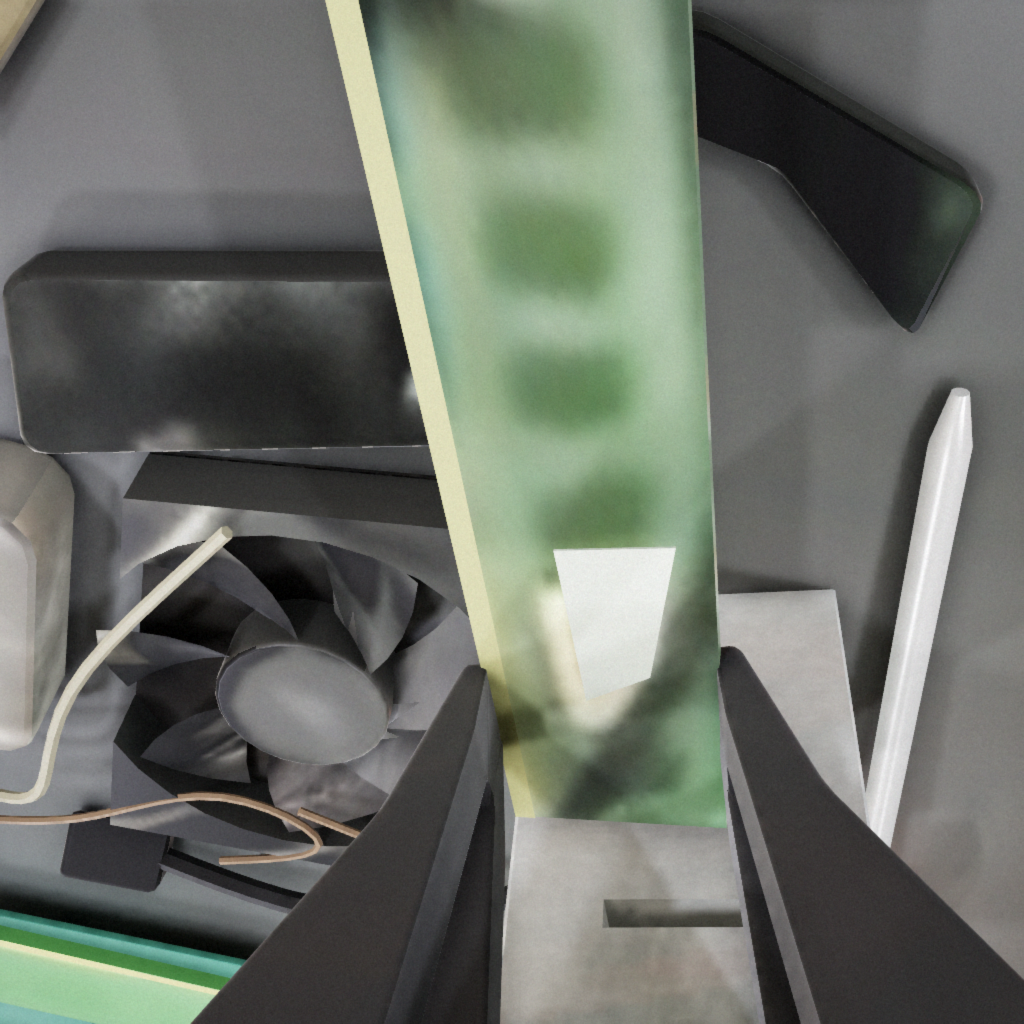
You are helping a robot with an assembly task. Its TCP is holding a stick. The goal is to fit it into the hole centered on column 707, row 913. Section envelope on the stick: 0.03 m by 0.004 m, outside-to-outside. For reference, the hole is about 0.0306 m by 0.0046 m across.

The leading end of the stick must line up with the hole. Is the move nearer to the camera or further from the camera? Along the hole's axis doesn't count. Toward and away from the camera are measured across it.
nearer

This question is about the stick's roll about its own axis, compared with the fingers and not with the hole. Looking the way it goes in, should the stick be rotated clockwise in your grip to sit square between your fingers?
No

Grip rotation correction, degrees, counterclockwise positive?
+8°

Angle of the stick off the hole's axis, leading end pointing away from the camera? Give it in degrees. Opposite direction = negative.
0

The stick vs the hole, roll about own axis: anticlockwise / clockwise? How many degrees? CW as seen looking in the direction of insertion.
clockwise, 4°

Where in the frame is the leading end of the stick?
(620, 811)

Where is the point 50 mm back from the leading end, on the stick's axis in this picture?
(584, 553)

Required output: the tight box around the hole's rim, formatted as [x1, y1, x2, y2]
[602, 899, 816, 928]

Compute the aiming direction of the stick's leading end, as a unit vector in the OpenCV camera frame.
[0.14, 0.76, 0.64]

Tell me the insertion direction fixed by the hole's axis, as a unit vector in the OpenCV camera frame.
[0.16, 0.75, 0.64]

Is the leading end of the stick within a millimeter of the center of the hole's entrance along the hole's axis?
no

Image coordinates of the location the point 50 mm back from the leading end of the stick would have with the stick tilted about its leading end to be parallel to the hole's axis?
(577, 555)

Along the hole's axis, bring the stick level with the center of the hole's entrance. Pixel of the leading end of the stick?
(631, 875)
